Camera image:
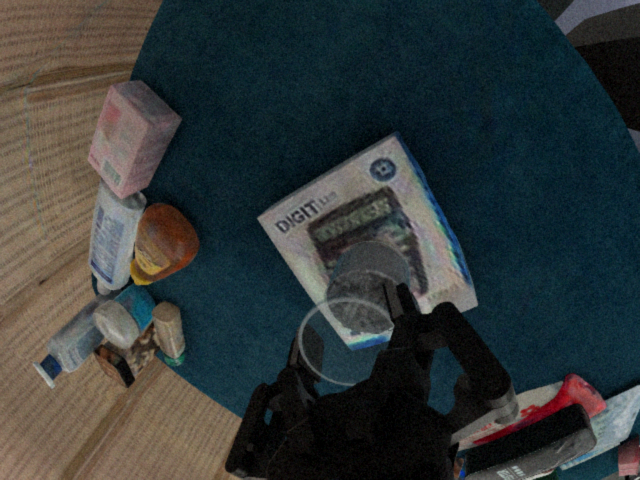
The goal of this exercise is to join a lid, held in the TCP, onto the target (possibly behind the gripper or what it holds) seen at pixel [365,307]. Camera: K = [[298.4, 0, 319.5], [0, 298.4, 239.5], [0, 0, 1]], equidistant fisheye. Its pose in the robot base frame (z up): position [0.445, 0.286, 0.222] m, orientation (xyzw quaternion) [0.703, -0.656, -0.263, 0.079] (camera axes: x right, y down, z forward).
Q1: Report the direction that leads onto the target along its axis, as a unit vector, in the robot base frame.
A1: [0.00, 0.00, -1.00]
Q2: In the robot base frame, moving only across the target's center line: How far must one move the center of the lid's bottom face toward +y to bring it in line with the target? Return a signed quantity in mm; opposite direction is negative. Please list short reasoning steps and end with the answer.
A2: Move to the right ≈ 4.0 mm, along [-0.09, -1.00, 0.00]
Move away from the viewer ≈ 0.1 mm, along [-1.00, 0.09, 0.00]
y: 4.0 × -1.0 + 0.1 × 0.09 = -4.0 mm
Answer: -4.0
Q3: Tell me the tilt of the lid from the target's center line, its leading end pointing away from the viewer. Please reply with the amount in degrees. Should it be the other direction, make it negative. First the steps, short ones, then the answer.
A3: If it were straight, the lid would be seen about 48° from end-on
It's seen about 31° from end-on
Its back end leans 48 - 31 = 17° toward the viewer, so its leading end points away from the viewer
Answer: 17
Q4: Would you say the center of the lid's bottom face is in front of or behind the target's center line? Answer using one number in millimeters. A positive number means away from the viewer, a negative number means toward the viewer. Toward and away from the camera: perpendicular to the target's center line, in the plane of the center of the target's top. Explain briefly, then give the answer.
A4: Leading end at x=350, y=339, target at x=365, y=307
Gap along the axis ≈ 31.7 mm
Pushed straight on, it lands at x=359, y=305
Its miss has a component of 0.2 px toward the viewer
Scale that way ≈ 1.14 px/mm
Offset = 0.2 / 1.14 = 0.2 mm
Answer: -0.2
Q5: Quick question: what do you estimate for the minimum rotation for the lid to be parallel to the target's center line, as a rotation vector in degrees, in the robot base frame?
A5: [-2, -16, 0]
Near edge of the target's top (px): x=374, y=271
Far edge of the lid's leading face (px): x=340, y=378
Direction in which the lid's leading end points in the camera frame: [0.21, -0.20, 0.96]
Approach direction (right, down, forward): [0.27, -0.46, 0.85]
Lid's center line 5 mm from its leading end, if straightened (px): x=349, y=346
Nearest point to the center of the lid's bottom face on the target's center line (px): x=357, y=341
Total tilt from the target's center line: 17°
